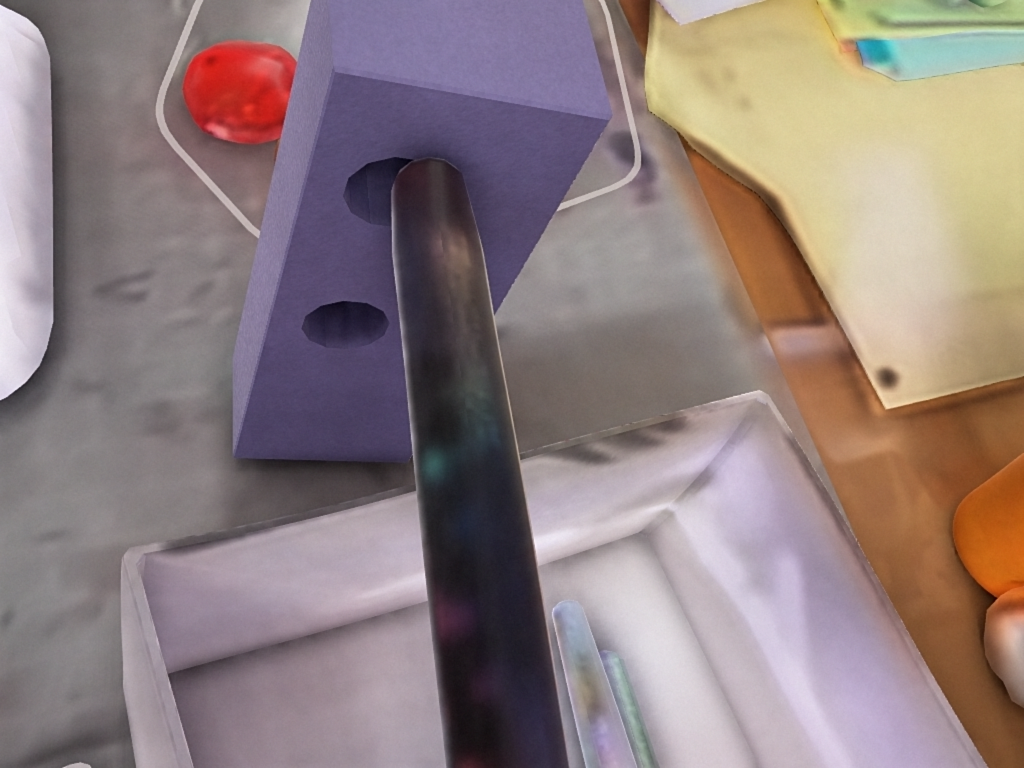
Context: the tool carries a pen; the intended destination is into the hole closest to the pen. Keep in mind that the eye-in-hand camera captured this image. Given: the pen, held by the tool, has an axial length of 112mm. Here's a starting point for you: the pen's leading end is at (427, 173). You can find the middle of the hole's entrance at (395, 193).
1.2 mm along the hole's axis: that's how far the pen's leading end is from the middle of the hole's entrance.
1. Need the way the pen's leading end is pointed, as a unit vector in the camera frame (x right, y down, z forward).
[-0.15, -0.86, 0.49]

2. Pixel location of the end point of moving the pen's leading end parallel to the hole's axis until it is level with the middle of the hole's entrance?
(426, 166)

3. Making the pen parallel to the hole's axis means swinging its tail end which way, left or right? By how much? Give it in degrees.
0 degrees

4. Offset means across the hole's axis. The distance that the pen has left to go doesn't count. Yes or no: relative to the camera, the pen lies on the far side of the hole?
No

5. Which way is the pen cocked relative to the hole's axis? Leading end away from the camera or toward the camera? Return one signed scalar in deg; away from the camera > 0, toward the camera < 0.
0
